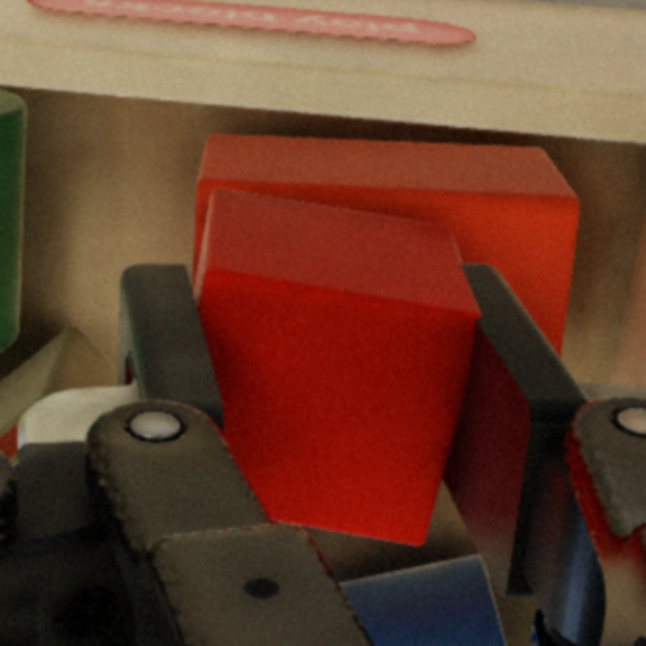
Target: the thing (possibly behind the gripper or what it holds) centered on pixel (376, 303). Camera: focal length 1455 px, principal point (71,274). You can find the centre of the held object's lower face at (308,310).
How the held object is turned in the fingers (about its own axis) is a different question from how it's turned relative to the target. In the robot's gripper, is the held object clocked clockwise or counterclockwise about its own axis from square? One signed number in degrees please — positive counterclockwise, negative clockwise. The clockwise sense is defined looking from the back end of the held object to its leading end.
-7
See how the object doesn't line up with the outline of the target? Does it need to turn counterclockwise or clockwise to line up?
counterclockwise
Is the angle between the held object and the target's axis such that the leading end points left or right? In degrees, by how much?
left, 1 degree
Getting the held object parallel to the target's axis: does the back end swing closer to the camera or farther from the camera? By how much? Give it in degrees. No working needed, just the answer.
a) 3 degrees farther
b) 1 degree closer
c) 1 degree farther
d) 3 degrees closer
d
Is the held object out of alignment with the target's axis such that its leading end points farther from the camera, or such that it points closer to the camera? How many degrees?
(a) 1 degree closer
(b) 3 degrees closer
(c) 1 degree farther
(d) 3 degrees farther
b
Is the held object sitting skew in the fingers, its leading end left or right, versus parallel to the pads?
right
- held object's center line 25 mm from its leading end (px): (316,398)
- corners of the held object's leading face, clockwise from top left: (212,184), (452,224), (400,430), (174,391)
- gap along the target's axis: 1.6 mm
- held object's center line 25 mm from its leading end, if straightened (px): (312,387)
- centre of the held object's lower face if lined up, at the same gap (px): (377,307)
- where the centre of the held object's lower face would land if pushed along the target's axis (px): (308,306)
